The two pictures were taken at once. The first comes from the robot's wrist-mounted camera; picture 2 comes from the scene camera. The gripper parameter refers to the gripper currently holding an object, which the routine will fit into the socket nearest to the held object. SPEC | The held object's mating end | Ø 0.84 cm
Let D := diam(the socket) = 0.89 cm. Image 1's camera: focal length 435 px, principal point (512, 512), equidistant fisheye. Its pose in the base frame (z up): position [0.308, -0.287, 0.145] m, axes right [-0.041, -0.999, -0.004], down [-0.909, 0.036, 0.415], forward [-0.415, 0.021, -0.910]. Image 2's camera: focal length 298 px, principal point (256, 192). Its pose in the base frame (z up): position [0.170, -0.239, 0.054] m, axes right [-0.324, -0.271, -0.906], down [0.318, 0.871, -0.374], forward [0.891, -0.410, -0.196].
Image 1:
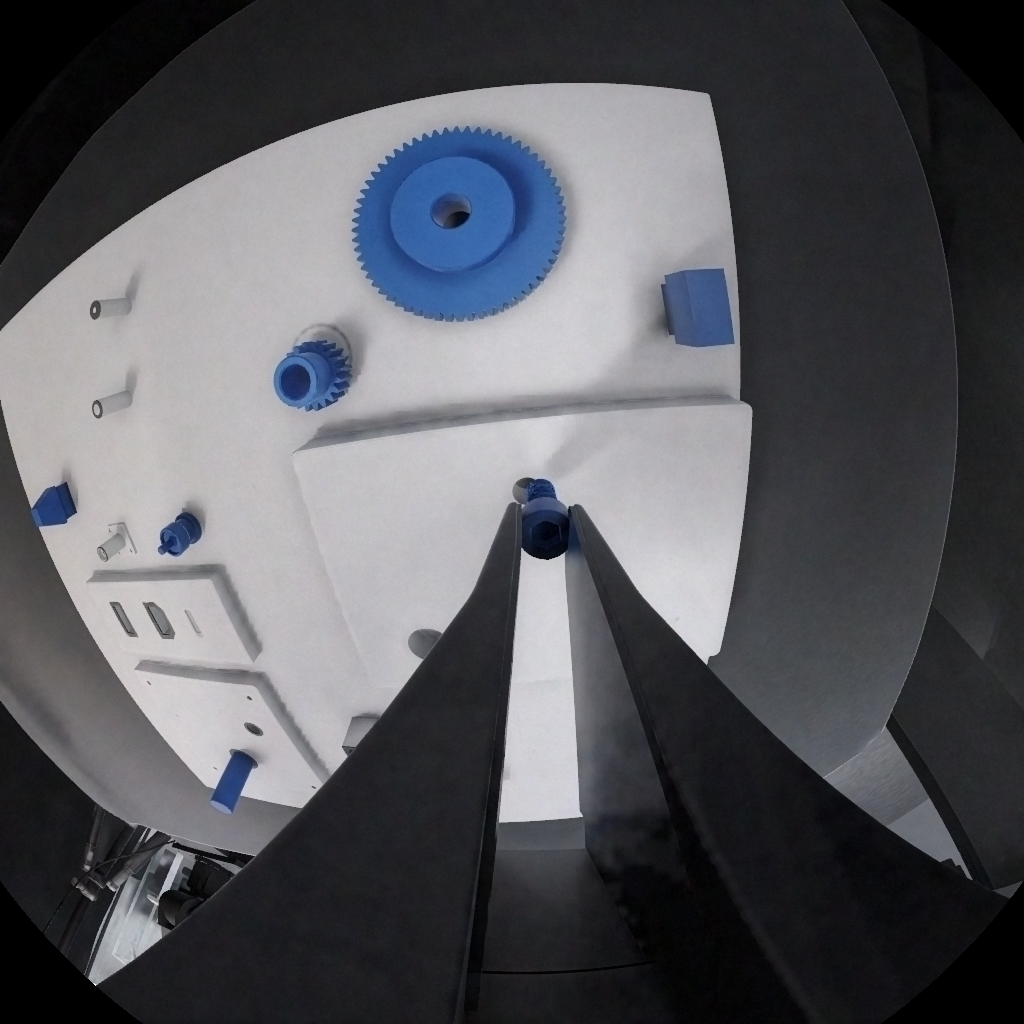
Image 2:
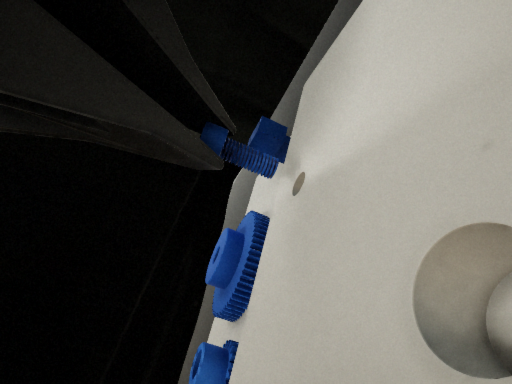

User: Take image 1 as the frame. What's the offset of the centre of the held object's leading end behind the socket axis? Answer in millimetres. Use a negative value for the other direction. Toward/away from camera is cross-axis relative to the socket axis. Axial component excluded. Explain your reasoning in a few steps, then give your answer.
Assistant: Image 1: leading end at (540, 491), socket at (527, 491)
Image 2: leading end at (274, 169), socket at (298, 183)
Let g be the gap along the axis, d the offset away from image 1's camera, and s the offset to the right in image 1
s ≈ 3.8 mm
In image 1 it looks 0.3 mm out along the axis: 0.37 g + 0.93 d - 0.04 s = 0.3
In image 2 it looks 10.1 mm out along the axis: 0.95 g - 0.26 d + 0.17 s = 10.1
Solving: g = 9.1 mm, d = -3.1 mm
Answer: -3.1
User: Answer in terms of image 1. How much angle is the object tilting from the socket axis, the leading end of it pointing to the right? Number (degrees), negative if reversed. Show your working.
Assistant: Leading end at (540, 491)
20 mm back along its center line: (543, 520)
If it were straight, that would be at (544, 522)
The difference has a component of 1.1 px to the left
At about 4.1 px/mm, that's 1.1 / 4.1 = 0.3 mm
Its rear end leans asin(0.3 / 20) = 1° that way, so its leading end points to the right
Answer: 1
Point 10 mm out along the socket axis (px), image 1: (528, 504)
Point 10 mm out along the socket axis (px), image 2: (272, 172)
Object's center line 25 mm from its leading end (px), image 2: (208, 142)
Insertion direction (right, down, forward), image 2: [0.91, 0.37, 0.20]
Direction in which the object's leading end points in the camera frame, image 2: [0.92, 0.35, 0.19]
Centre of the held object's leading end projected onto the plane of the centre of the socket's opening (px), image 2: (296, 178)
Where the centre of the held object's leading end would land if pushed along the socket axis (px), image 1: (538, 480)
